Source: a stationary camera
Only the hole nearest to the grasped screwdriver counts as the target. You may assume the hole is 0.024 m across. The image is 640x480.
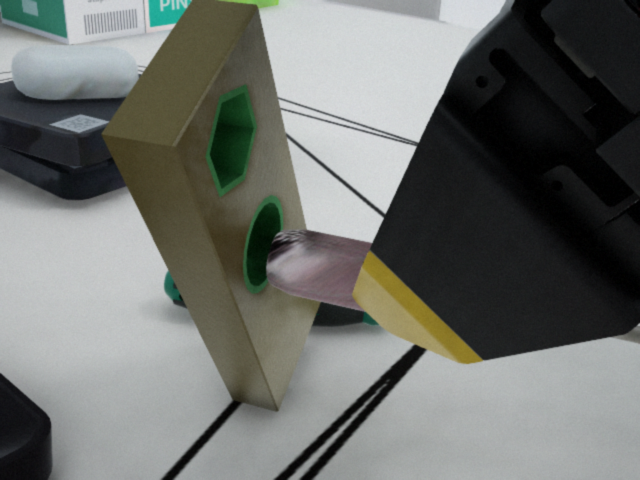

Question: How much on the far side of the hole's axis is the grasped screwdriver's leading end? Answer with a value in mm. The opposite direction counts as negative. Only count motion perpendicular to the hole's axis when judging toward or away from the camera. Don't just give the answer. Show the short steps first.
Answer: Leading end at [272, 256], hole at [264, 244]
Gap along the axis ≈ 1.5 mm
Pushed straight in, it lands at [267, 255]
Its miss has a component of 5.2 px away from the camera
Scale that way ≈ 1.22 px/mm
Offset = 5.2 / 1.22 = 4.3 mm
Answer: 4.3
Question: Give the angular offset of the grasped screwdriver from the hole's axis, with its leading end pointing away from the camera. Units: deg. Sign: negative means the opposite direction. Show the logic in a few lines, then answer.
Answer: Leading end at [272, 256]
20 mm back along its center line: [338, 270]
If it were straight, that would be at [338, 270]
The difference has a component of 0.6 px away from the camera
At about 0.9 px/mm, that's 0.6 / 0.9 = 0.7 mm
Its rear end leans asin(0.7 / 20) = 2° that way, so its leading end points toward the camera
Answer: -2
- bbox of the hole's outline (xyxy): [246, 202, 280, 286]
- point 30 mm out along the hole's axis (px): [365, 265]
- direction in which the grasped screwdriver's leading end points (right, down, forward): [-0.95, -0.19, 0.25]
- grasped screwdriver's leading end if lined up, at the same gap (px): [269, 245]
